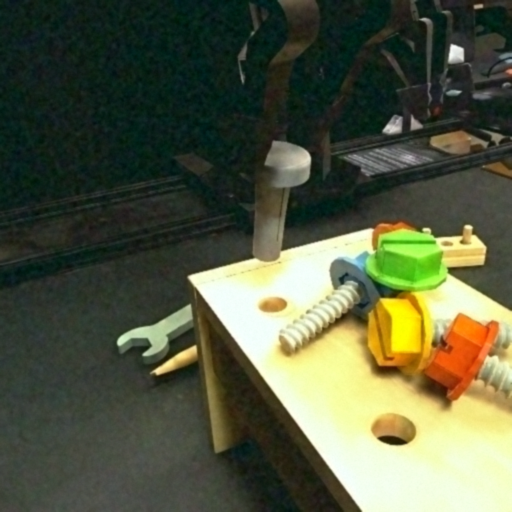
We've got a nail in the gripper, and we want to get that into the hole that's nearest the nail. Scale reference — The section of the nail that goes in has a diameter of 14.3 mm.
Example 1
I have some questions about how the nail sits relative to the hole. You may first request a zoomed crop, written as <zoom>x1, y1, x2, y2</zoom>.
<zoom>160, 120, 410, 370</zoom>
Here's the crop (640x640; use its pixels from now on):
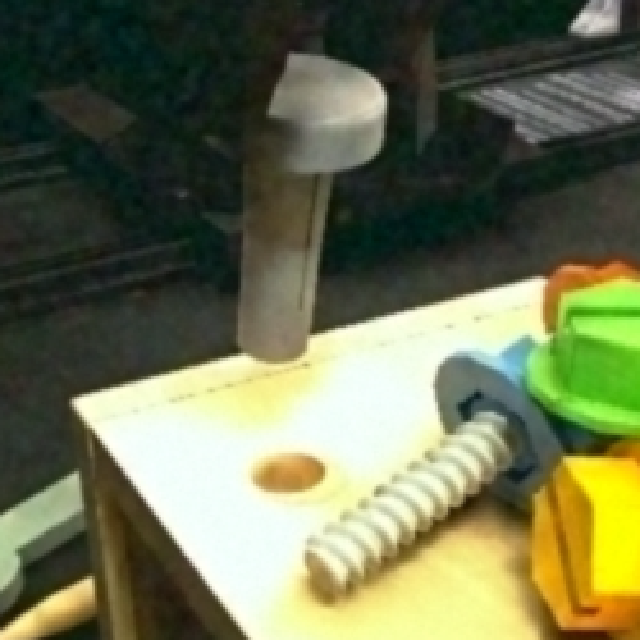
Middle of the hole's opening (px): (287, 472)
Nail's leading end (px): (272, 344)
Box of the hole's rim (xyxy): [248, 452, 325, 493]
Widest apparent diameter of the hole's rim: 77 px
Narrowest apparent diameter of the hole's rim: 41 px
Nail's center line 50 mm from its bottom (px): (294, 110)
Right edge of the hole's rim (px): (326, 470)
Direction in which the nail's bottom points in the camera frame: [-0.07, 0.84, 0.54]
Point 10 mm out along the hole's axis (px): (285, 428)
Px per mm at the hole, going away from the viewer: 2.7
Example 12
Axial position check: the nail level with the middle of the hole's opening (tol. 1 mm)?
No
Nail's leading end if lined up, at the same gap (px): (282, 370)
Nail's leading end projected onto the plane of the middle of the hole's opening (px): (278, 444)
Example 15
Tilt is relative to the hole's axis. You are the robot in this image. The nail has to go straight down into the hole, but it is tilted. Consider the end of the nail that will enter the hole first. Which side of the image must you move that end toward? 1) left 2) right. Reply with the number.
2
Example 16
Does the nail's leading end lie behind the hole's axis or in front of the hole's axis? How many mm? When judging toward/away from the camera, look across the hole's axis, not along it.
Behind, 11 mm
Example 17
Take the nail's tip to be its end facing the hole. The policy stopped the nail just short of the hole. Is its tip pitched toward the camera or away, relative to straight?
Its tip is pitched away from the camera.
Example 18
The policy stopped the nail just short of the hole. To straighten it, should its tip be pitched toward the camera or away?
Its tip should be pitched toward the camera.
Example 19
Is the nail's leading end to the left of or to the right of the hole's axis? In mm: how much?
Left, 2 mm
